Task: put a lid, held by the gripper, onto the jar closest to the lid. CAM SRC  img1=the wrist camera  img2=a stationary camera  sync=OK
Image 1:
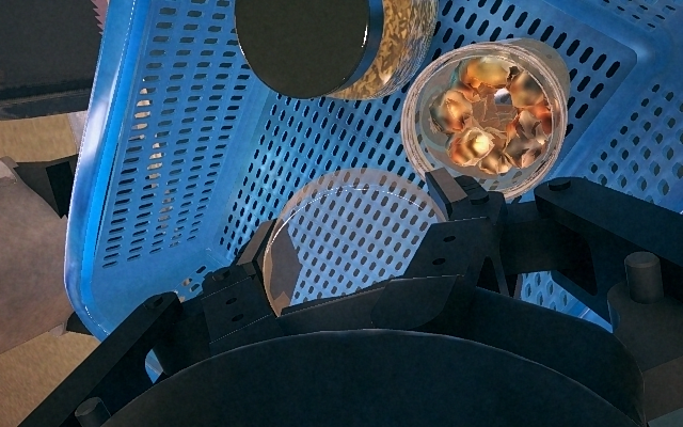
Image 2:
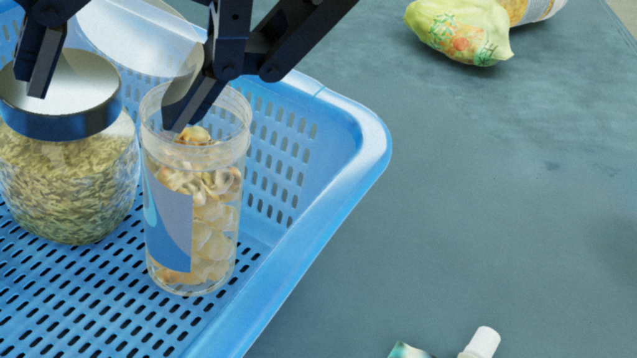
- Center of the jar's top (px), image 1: (477, 129)
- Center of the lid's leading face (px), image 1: (360, 254)
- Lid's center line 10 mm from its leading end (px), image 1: (360, 270)
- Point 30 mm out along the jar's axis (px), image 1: (457, 148)
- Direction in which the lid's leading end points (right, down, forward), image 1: [0.03, -0.36, 0.93]
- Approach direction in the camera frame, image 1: [0.42, -0.33, 0.85]
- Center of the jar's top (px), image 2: (196, 110)
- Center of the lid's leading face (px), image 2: (128, 57)
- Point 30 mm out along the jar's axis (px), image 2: (198, 58)
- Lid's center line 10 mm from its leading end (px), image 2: (137, 39)
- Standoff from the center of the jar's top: 46.6 mm
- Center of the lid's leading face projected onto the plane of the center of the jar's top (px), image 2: (132, 143)
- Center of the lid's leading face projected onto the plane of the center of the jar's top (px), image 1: (407, 206)
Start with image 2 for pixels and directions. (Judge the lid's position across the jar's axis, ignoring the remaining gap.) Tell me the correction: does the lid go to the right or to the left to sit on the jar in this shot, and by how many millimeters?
To the right, 29.6 millimeters
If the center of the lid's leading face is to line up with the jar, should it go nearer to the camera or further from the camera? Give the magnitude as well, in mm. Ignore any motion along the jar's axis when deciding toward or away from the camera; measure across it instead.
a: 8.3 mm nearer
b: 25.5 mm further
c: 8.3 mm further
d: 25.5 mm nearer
b
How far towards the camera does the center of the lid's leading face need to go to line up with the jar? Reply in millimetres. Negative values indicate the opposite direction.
-25.5
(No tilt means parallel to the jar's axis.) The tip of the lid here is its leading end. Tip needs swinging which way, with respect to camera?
Toward the camera.
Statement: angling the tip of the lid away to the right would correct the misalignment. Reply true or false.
true
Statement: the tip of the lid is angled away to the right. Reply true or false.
false
